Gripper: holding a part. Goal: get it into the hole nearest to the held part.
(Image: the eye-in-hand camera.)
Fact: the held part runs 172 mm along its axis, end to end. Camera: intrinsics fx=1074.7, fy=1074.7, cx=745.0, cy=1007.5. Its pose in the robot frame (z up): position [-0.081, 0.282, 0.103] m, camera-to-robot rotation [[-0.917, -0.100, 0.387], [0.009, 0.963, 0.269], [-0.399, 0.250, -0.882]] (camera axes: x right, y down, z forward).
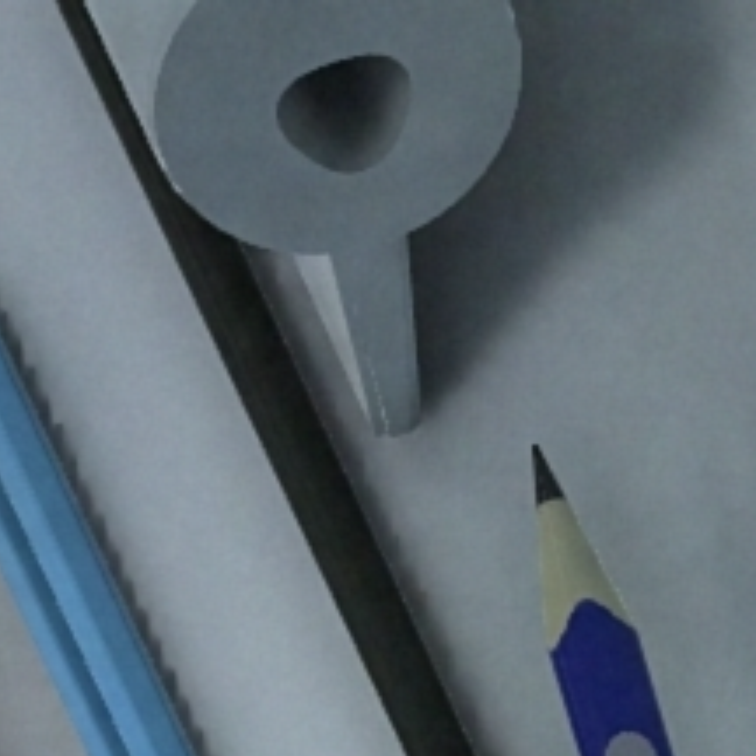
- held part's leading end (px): x=534, y=445
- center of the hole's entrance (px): x=348, y=115
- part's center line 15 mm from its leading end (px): x=590, y=634
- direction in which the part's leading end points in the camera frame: [-0.28, -0.96, -0.08]
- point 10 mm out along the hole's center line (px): x=410, y=254
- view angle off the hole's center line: 52°
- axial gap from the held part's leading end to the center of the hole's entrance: 21.4 mm
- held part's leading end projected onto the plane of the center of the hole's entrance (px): x=417, y=180
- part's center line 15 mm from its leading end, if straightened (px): x=614, y=625

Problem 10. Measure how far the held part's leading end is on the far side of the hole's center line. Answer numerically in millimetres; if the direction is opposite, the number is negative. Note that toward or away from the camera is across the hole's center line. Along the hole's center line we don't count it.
8.2

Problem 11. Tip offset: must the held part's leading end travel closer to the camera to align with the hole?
yes

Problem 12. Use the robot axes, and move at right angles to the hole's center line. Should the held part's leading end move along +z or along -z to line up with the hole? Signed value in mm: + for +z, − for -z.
8.5

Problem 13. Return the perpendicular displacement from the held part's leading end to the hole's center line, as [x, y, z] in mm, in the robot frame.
[-1.2, -0.6, 8.5]

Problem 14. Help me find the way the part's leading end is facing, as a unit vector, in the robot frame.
[0.32, -0.95, -0.06]

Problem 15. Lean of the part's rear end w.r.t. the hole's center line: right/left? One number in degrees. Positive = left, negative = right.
8

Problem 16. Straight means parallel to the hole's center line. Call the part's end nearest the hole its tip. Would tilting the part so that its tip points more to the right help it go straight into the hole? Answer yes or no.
no
